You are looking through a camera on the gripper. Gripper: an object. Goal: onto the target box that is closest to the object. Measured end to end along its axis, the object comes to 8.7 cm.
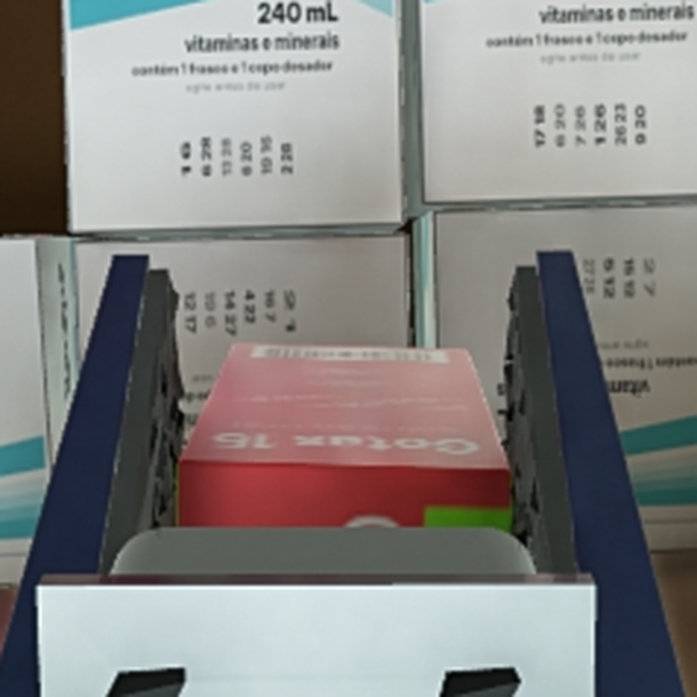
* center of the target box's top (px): [244, 412]
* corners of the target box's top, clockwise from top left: [71, 239], [409, 231], [416, 584], [83, 590]
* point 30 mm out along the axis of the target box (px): [235, 425]
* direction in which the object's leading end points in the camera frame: [0.03, -0.17, 0.99]
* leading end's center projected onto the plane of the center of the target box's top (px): [350, 431]
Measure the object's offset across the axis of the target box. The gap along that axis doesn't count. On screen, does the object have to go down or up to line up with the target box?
Up
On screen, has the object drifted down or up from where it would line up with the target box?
Down
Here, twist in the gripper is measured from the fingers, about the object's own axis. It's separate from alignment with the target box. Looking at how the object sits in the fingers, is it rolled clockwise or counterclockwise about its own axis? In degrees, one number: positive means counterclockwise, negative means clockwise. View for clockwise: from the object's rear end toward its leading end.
-1.8
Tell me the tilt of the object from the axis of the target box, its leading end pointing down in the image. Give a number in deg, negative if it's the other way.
-5.3
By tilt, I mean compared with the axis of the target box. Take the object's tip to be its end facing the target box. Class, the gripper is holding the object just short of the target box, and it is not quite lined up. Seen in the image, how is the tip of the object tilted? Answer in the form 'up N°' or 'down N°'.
up 5.3°
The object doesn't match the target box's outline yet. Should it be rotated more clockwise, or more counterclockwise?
It should be rotated more counterclockwise.
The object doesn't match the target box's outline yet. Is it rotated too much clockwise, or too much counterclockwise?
It's rotated too much clockwise.
